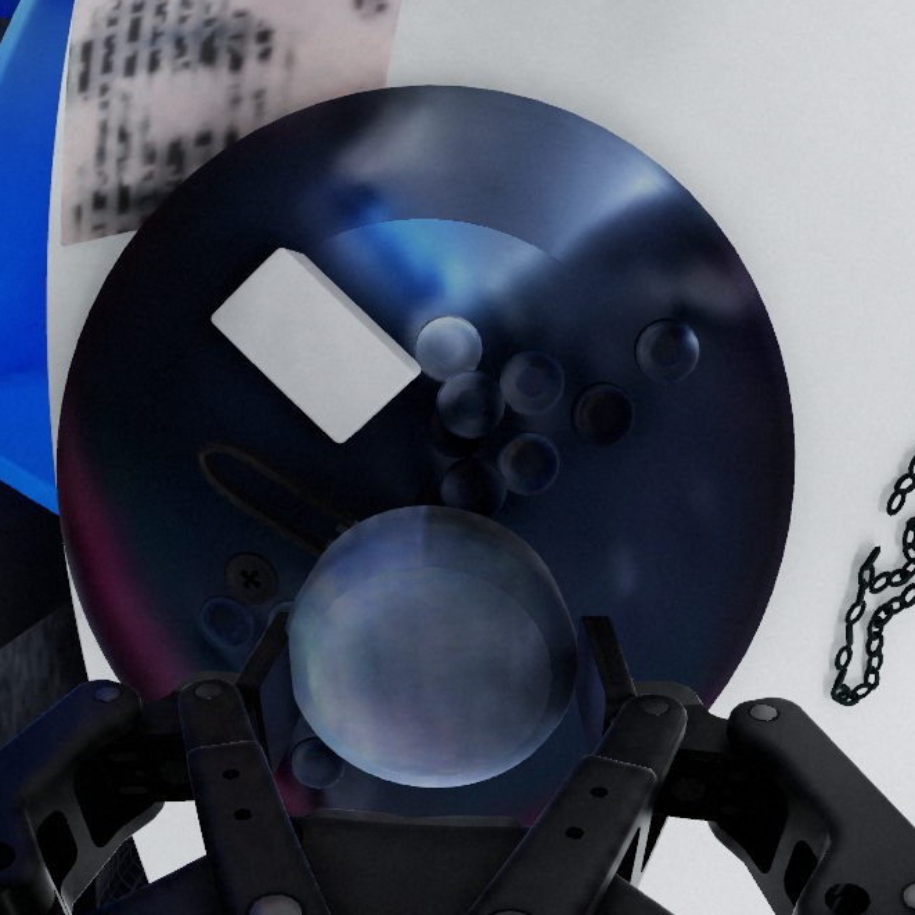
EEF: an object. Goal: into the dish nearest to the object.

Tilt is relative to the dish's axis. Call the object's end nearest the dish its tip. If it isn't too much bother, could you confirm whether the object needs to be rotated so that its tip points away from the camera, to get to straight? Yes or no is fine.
No
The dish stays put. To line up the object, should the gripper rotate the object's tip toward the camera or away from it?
Rotate the tip 2° toward the camera.
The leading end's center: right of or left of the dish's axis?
Right
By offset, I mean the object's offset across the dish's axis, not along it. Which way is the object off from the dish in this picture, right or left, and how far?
Right, 15 mm
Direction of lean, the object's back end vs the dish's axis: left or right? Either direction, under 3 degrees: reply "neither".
neither
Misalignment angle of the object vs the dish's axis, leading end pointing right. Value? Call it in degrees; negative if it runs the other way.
-1
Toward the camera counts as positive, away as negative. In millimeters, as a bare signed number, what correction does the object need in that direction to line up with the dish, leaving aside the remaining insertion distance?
10
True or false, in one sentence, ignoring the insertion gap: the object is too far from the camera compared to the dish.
True, it is too far from the camera.
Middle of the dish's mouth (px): (402, 530)
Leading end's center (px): (431, 633)
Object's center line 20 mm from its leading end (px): (425, 671)
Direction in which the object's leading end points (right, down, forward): [-0.02, -0.07, 1.00]
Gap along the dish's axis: 37 mm
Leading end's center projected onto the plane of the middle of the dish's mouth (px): (443, 578)
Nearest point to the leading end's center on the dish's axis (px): (381, 577)
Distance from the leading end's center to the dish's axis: 19 mm
